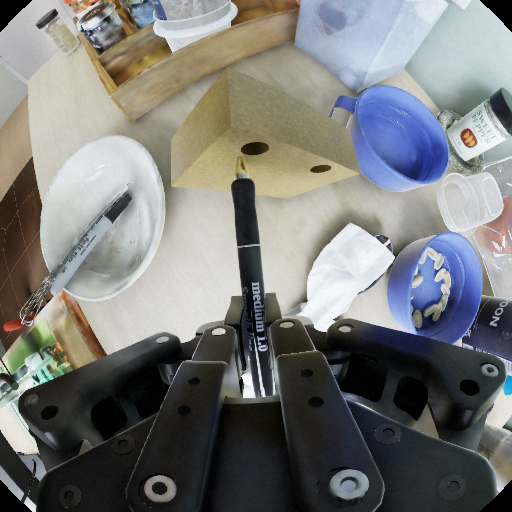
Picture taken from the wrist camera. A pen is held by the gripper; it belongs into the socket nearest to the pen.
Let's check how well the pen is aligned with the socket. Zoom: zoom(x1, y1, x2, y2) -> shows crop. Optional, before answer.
zoom(190, 110, 310, 230)
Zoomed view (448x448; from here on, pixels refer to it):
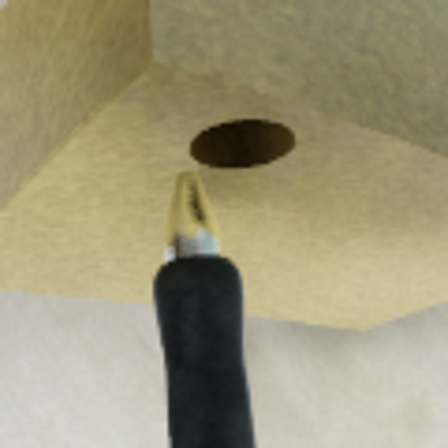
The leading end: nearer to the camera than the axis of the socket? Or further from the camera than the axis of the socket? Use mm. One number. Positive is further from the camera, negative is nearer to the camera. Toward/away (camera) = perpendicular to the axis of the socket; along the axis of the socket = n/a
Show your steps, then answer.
Leading end at (187, 174), socket at (242, 145)
Gap along the axis ≈ 0.2 mm
Pushed straight in, it lands at (187, 173)
Its miss has a component of 21.8 px further from the camera
Scale that way ≈ 3.26 px/mm
Offset = 21.8 / 3.26 = 6.7 mm
Final answer: 6.7
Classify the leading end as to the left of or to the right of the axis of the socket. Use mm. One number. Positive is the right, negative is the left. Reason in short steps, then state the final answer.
Leading end at (187, 174), socket at (242, 145)
Gap along the axis ≈ 0.2 mm
Pushed straight in, it lands at (187, 173)
Its miss has a component of 57.6 px to the left
Scale that way ≈ 7.47 px/mm
Offset = 57.6 / 7.47 = 7.7 mm
Final answer: -7.7
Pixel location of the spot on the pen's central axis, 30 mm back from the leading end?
(207, 382)
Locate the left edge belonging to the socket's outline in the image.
(188, 150)
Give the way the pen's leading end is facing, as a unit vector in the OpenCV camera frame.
[-0.10, -1.00, 0.01]
